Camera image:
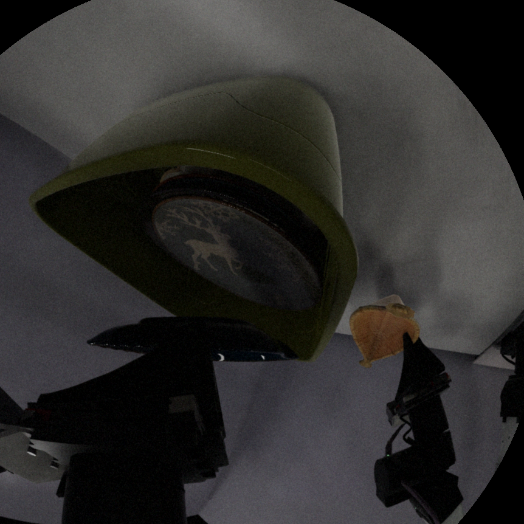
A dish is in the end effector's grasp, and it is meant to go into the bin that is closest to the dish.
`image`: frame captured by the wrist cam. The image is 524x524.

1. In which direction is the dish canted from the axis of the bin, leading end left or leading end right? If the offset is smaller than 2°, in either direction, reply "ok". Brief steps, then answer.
Leading end at [209, 327]
10 mm back along its center line: [209, 336]
If it were straight, that would be at [205, 336]
The difference has a component of 3.3 px right
At about 0.95 px/mm, that's 3.3 / 0.95 = 3.5 mm
Its rear end leans asin(3.5 / 10) = 20° that way, so its leading end points left
=> left
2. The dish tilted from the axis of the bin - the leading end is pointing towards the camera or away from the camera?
away
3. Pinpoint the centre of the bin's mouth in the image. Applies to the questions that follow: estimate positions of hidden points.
[201, 305]
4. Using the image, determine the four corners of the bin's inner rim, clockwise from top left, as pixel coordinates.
[23, 205], [373, 163], [309, 364], [183, 320]
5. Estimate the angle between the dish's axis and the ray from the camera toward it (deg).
79
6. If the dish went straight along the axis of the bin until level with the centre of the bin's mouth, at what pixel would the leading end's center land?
[217, 309]
